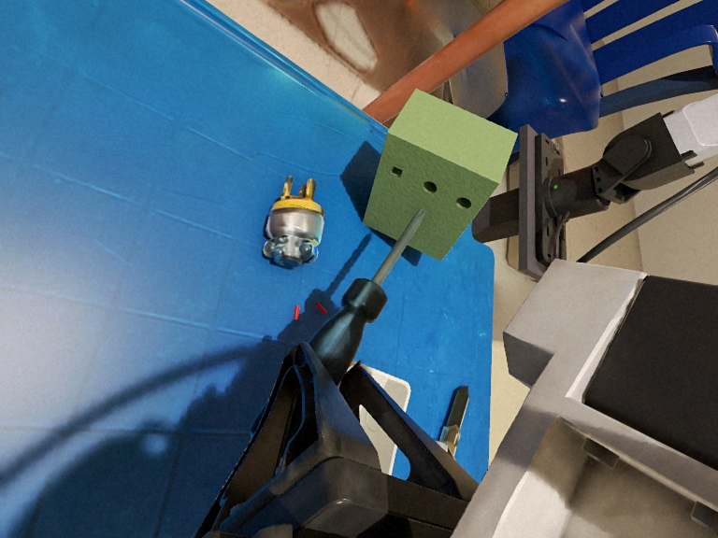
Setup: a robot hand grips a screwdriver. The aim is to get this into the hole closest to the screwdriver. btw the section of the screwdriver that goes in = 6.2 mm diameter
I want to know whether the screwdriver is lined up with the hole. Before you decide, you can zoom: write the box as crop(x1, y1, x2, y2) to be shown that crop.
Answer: crop(380, 150, 480, 250)
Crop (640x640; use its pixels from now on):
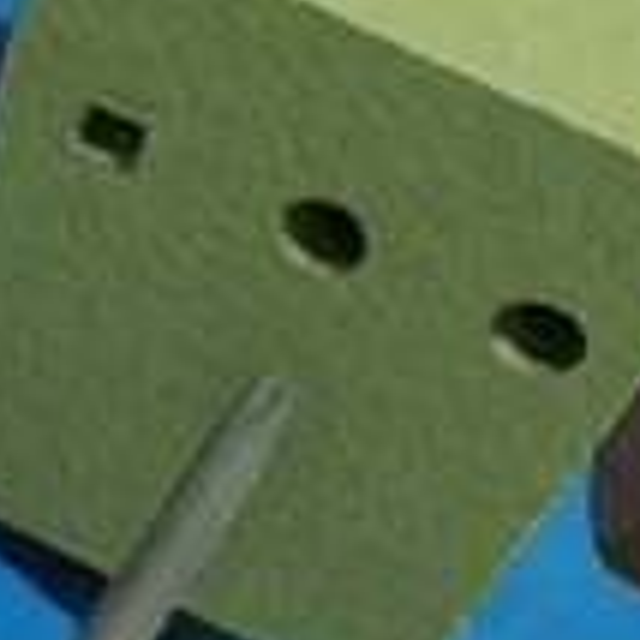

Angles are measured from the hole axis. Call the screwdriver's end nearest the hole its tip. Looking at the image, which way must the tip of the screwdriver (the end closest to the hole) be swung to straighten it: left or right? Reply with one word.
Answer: left

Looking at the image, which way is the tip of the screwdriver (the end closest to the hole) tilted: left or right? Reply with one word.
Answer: right

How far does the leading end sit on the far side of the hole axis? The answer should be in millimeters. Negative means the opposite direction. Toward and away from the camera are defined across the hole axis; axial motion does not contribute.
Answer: 2.3

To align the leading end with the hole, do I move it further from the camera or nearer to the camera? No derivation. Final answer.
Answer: nearer

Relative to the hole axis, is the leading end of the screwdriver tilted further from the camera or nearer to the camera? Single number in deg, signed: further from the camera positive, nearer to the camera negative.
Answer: 1

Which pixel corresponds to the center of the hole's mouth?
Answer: (320, 237)

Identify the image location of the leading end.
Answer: (286, 374)

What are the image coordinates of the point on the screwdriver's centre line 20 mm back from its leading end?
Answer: (199, 507)

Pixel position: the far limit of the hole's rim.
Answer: (305, 269)

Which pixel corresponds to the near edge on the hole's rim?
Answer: (336, 204)

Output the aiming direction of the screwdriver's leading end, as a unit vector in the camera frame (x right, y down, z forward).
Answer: [0.50, -0.72, 0.48]

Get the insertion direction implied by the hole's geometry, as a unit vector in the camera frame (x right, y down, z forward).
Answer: [0.42, -0.77, 0.47]

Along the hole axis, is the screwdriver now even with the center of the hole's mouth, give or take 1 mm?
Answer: no

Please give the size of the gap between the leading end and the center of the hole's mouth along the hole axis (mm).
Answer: 16.4

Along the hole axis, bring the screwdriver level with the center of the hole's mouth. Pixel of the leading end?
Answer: (339, 264)

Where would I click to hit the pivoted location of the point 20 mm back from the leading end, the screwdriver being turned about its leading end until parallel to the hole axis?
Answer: (215, 518)
